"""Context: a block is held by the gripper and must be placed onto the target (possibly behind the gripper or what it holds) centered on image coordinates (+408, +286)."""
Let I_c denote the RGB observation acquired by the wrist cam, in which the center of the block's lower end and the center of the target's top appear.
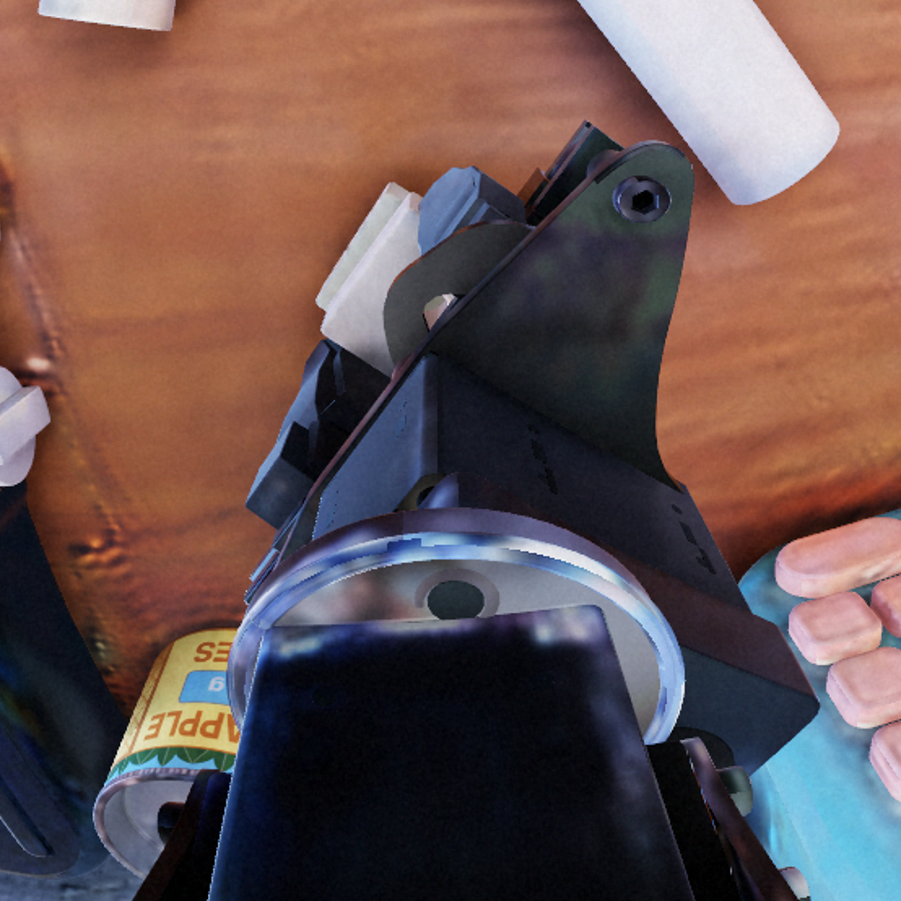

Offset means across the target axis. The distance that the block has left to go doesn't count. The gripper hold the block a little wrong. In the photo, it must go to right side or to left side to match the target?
Left side
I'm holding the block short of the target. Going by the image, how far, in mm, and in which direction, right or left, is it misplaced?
3.8 mm, right
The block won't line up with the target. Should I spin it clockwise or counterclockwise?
Spin it 2° counterclockwise.
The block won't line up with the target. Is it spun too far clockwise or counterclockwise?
It's spun 2° too far clockwise.
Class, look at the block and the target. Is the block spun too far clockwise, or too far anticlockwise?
clockwise
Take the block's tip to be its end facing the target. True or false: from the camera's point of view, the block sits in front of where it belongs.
True
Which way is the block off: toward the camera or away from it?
Toward the camera, 0.7 mm.
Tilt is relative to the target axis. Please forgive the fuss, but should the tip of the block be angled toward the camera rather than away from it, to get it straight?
No
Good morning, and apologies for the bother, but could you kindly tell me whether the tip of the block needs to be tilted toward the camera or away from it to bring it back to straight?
Away
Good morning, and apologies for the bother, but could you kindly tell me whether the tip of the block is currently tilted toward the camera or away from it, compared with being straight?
Toward
